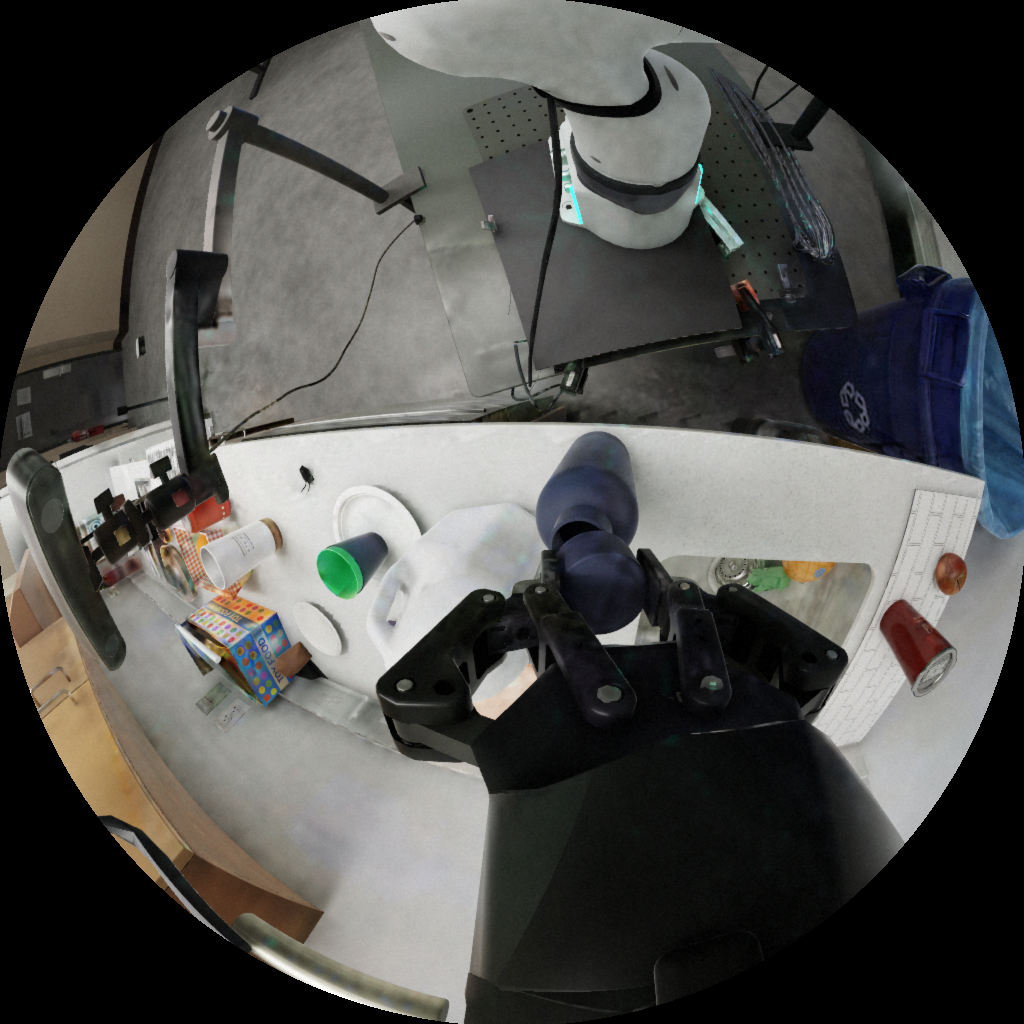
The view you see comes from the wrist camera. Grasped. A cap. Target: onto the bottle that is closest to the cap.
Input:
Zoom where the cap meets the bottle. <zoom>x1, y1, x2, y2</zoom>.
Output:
<zoom>500, 470, 650, 620</zoom>
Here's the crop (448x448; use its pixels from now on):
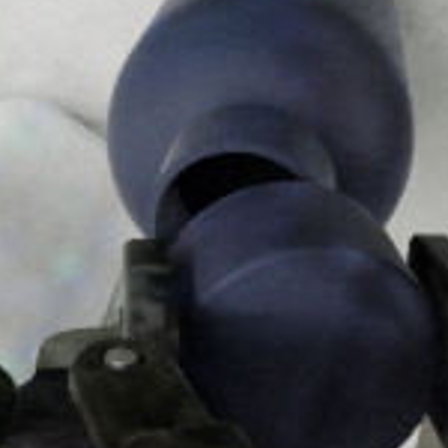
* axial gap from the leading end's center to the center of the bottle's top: 25.0 mm
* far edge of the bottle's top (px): (223, 311)
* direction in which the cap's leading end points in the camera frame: [0.06, -0.29, 0.96]
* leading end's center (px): (278, 297)
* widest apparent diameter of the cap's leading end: 250 px
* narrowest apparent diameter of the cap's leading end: 220 px
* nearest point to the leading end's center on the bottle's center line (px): (222, 295)
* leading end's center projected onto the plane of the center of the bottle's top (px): (288, 231)
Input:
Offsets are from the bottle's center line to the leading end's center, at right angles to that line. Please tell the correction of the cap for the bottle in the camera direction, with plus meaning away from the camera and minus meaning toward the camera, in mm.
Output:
+1.8 mm
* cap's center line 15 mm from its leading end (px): (293, 339)
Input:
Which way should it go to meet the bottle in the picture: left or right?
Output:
Left
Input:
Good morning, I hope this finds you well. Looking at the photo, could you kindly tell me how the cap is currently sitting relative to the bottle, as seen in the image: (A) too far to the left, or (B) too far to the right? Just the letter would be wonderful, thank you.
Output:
B
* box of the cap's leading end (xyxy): [154, 180, 399, 403]
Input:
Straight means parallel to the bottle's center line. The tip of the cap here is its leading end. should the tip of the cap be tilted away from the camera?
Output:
no
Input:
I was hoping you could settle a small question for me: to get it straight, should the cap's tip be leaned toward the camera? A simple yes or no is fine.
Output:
Yes
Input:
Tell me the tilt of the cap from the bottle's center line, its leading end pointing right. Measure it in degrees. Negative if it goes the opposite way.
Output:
-12
